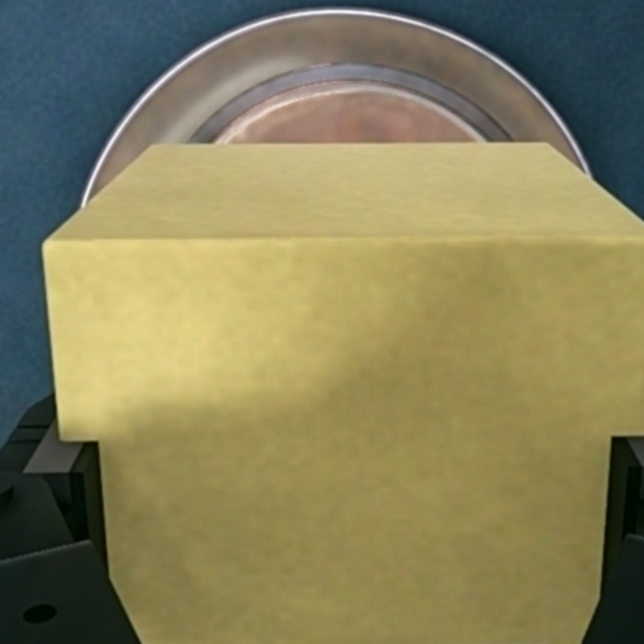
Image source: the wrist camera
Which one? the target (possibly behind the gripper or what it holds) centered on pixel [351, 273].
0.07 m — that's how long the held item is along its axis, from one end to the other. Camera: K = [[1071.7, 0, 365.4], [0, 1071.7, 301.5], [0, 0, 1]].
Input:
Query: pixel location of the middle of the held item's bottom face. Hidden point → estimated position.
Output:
(351,334)
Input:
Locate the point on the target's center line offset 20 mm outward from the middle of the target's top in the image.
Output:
(351,276)
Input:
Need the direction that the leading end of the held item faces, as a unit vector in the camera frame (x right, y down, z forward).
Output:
[-0.02, -0.29, 0.96]
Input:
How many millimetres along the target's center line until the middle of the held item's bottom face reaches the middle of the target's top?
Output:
Unclear from nearly end-on: probably 4 to 26 mm. A look from the side would help.
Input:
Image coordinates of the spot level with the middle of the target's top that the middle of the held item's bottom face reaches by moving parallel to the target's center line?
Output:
(351,327)
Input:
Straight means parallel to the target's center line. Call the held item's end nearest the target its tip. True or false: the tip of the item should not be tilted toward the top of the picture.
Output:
True
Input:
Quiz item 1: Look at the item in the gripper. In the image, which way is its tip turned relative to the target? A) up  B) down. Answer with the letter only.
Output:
A
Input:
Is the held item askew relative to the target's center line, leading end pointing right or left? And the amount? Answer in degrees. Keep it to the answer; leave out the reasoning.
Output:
1° left
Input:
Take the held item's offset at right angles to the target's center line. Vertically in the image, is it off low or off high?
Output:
Low
